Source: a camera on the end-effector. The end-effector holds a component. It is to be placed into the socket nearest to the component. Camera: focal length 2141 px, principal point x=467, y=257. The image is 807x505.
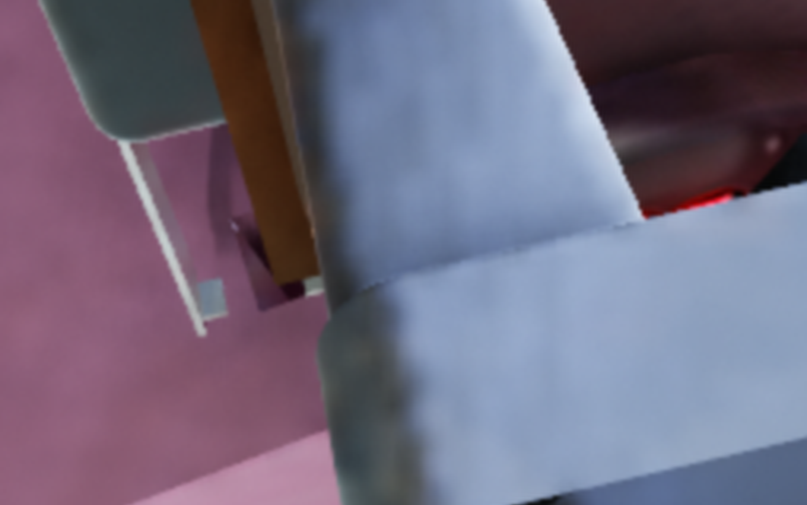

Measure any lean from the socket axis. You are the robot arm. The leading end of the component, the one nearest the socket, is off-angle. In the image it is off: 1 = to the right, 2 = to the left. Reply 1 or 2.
2
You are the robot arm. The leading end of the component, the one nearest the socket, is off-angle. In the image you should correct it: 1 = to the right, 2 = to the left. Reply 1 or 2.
1
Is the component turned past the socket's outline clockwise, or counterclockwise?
clockwise
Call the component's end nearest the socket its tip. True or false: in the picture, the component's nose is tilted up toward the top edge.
False
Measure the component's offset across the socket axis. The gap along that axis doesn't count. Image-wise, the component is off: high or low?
Low
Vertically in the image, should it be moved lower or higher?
Higher
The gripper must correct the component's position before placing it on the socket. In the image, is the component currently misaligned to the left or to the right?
To the left
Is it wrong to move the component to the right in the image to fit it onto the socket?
No
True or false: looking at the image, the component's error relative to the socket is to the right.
False
